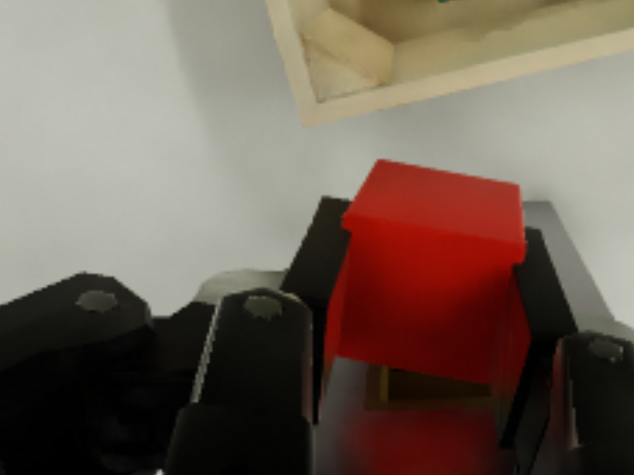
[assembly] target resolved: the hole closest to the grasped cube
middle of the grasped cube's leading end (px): (418, 328)
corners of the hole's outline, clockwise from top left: (385, 310), (522, 305), (549, 393), (379, 400)
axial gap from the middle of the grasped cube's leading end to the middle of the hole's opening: 5 mm
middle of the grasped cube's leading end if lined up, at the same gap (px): (459, 327)
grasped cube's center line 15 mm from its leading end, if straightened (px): (417, 261)
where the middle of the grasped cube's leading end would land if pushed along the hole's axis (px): (419, 350)

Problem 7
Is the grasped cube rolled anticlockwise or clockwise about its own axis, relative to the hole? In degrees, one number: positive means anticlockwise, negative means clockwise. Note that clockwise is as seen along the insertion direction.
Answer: -7

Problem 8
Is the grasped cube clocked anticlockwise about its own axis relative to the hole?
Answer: no

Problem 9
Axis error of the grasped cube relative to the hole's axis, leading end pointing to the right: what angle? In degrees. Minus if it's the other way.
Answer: -10

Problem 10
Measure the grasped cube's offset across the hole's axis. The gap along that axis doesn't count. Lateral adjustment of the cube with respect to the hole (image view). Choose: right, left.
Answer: Right

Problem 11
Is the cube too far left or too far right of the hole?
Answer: left

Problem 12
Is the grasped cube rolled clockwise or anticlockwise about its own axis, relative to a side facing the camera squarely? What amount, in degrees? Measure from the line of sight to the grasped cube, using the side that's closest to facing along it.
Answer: 1 degree clockwise

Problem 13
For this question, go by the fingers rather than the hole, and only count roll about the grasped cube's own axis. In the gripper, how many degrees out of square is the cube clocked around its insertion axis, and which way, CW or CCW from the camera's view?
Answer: 6° CW
